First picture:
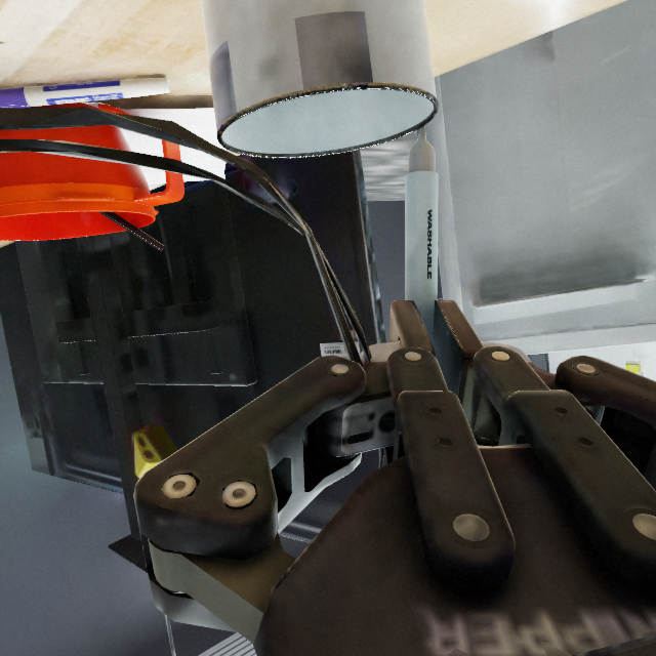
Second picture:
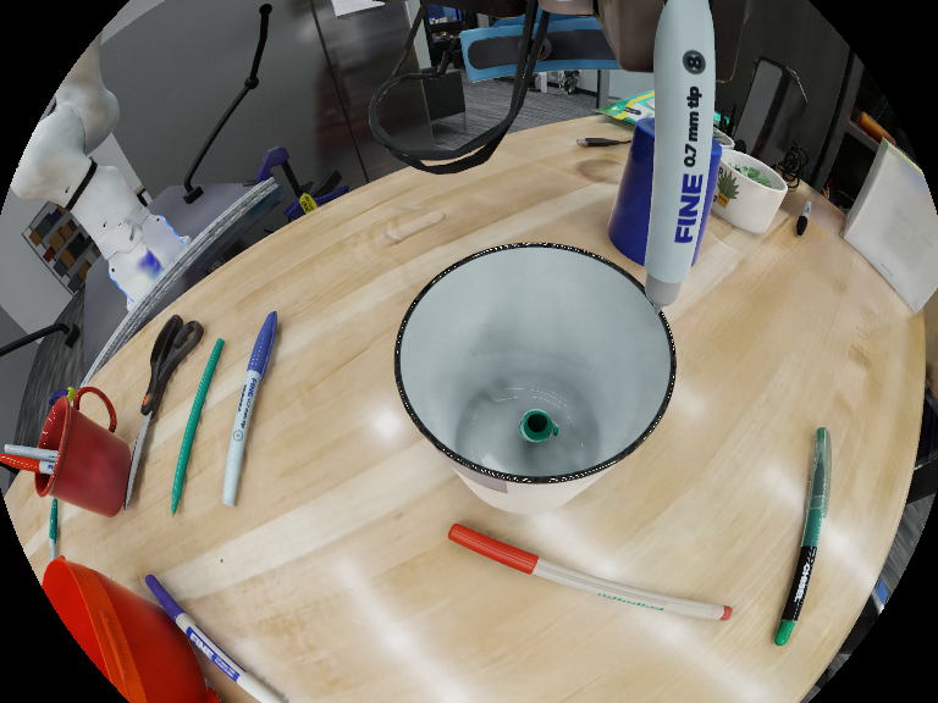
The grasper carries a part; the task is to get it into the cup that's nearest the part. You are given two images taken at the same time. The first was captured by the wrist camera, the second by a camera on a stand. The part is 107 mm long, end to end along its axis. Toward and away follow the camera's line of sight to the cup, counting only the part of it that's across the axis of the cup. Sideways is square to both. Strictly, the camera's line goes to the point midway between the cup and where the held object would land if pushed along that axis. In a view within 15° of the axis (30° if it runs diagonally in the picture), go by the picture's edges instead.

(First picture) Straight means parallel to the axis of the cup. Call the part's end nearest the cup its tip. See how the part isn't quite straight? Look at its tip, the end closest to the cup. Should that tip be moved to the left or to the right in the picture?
Left

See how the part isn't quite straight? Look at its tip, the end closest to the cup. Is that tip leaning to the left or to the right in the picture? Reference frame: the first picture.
Right

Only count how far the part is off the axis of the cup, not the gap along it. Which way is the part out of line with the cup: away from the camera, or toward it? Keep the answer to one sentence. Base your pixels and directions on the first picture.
It is out of line toward the camera.

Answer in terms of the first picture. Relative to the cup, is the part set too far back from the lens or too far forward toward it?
Too far forward toward the lens, 2 mm.

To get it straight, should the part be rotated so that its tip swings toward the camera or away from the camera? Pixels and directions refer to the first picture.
Toward the camera

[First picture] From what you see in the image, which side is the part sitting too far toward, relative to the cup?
The right

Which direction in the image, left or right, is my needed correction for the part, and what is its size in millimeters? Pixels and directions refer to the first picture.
Left, 31 mm
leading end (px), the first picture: (421, 129)
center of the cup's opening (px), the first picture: (327, 129)
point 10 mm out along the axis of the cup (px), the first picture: (331, 160)
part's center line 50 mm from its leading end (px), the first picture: (420, 284)
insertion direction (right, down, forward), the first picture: [-0.12, -0.99, -0.10]
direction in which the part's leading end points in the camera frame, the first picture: [0.00, -1.00, -0.04]
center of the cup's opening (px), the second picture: (538, 334)
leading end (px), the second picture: (656, 313)
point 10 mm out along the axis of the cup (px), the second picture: (539, 308)
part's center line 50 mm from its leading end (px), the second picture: (683, 108)
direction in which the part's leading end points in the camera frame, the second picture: [0.23, 0.61, 0.76]
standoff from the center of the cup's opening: 5 mm
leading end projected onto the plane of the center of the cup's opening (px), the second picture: (650, 326)
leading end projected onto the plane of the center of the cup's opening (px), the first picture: (420, 112)

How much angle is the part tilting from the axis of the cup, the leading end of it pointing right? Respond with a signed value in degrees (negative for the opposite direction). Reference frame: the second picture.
8

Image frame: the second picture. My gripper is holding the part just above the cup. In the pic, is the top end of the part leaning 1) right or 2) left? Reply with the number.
2
